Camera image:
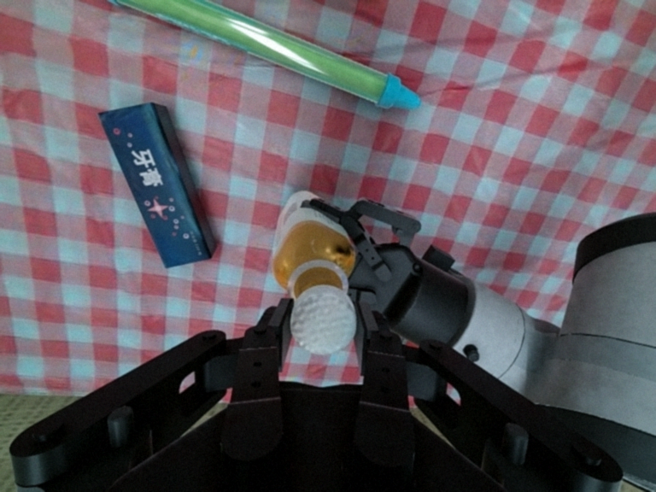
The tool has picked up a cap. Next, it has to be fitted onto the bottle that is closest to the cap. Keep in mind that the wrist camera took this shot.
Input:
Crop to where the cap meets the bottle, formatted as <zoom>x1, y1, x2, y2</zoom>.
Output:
<zoom>240, 250, 350, 360</zoom>
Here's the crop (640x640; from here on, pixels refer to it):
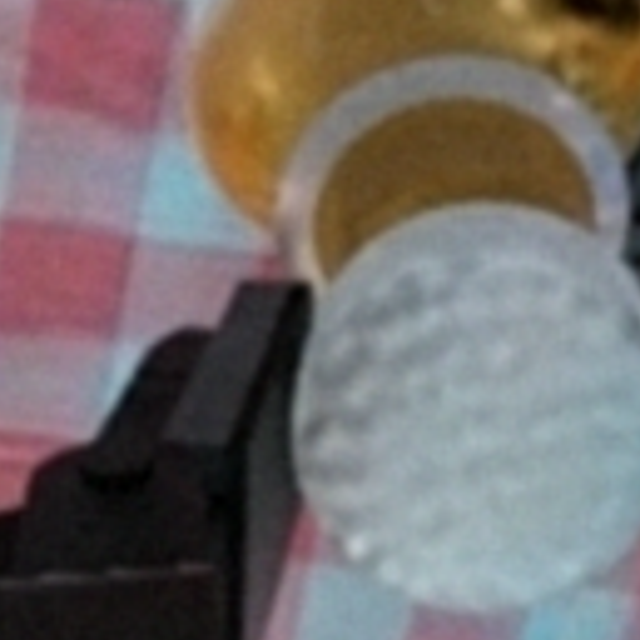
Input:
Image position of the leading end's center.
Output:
(486, 377)
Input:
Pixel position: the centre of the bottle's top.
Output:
(463, 274)
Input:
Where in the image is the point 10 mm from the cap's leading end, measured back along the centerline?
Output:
(484, 422)
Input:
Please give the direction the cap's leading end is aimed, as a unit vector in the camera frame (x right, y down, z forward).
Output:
[0.00, -0.17, 0.99]
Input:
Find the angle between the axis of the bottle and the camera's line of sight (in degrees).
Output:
34 degrees
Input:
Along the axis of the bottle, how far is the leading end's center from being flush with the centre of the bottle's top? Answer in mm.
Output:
23 mm
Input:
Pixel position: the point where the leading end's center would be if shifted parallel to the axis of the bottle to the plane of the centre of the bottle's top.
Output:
(464, 248)
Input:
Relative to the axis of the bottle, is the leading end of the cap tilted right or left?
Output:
Right
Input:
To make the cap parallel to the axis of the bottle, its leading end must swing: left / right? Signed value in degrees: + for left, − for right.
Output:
+5
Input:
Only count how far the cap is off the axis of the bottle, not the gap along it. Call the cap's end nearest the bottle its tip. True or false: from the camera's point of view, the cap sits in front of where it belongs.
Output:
True
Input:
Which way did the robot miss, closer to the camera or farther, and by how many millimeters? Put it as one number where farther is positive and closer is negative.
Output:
-3 mm
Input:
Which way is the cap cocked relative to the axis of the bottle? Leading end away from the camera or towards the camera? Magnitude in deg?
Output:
Away, 14 degrees
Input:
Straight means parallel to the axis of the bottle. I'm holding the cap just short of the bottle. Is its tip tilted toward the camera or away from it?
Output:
Away from the camera.
